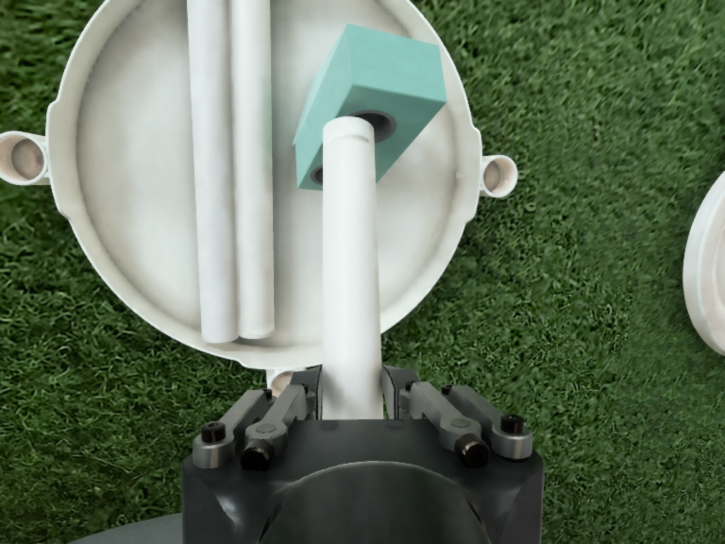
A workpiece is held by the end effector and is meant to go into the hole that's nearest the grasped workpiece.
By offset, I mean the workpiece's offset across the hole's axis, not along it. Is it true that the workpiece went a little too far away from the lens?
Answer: No

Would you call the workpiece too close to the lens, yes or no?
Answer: Yes

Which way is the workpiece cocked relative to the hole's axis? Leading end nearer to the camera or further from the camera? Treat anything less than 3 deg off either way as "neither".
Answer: neither

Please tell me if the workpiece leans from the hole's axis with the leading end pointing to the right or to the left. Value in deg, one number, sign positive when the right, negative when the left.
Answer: 3

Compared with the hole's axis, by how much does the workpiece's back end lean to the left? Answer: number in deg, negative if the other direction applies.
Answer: 3

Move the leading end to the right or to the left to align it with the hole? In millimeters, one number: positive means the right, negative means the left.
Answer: 10.8

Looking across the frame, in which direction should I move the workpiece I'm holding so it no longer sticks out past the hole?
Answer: To the right.
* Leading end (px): (348, 131)
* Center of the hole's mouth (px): (366, 128)
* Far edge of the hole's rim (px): (367, 142)
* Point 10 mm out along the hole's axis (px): (367, 143)
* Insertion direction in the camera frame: [-0.08, -0.96, 0.27]
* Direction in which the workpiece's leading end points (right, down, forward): [-0.02, -0.96, 0.27]
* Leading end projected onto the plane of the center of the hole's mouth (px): (347, 122)
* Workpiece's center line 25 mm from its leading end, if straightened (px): (351, 170)
